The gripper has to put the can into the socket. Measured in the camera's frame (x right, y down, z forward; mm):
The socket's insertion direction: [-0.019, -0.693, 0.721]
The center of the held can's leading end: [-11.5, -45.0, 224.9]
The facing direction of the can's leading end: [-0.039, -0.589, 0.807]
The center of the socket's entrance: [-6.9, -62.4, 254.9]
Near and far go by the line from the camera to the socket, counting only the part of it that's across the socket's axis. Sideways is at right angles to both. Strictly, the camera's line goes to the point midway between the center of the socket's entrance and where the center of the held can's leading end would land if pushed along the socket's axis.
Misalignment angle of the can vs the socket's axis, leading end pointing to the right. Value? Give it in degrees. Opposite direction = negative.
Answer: -0.9
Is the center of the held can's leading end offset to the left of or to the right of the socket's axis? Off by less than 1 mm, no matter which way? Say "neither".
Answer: left
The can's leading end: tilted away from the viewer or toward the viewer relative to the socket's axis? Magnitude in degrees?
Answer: away, 7.8°
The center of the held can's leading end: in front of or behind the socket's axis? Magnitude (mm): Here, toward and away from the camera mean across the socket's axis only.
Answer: in front, 8.0 mm
